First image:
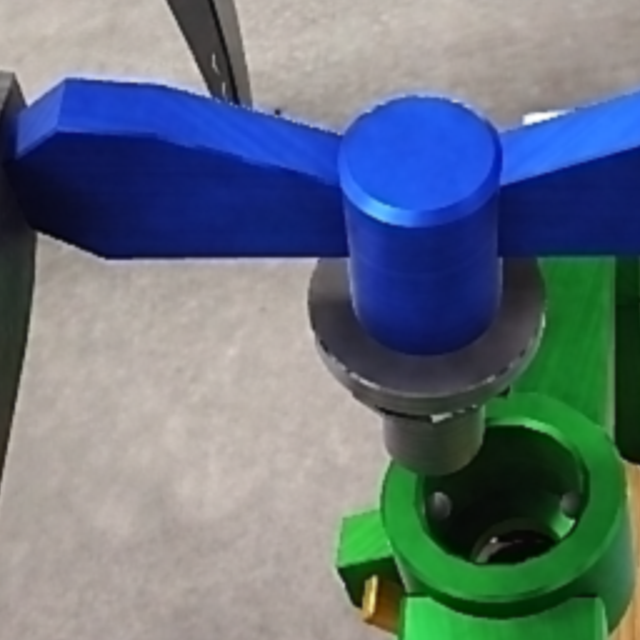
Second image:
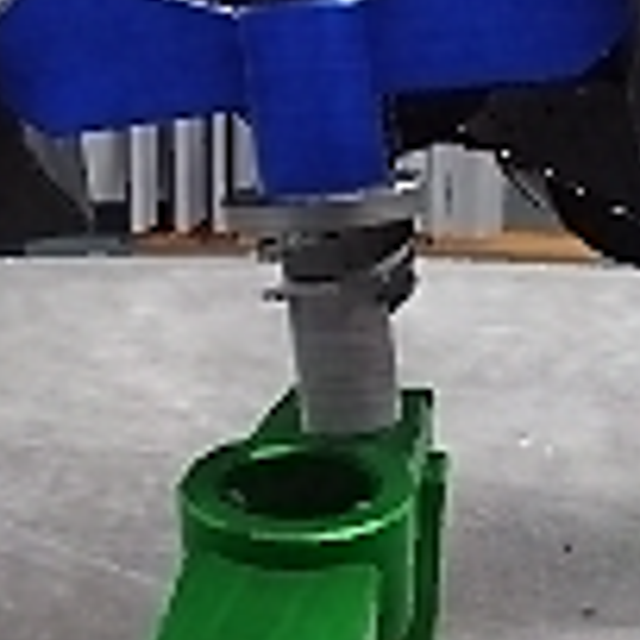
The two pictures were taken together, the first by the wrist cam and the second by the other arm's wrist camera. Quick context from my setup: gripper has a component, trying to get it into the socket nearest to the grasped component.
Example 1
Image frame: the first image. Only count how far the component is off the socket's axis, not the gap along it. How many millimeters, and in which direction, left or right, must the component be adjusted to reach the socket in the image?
6.3 mm, right
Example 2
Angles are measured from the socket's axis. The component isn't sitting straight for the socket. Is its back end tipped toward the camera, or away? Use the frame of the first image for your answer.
Toward
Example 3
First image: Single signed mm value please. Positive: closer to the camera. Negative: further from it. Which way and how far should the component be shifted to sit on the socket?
4.0
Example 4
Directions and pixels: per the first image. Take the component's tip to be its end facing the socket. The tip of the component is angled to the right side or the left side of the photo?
It is angled to the left side.
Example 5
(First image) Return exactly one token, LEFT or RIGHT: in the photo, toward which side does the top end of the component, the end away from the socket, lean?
RIGHT
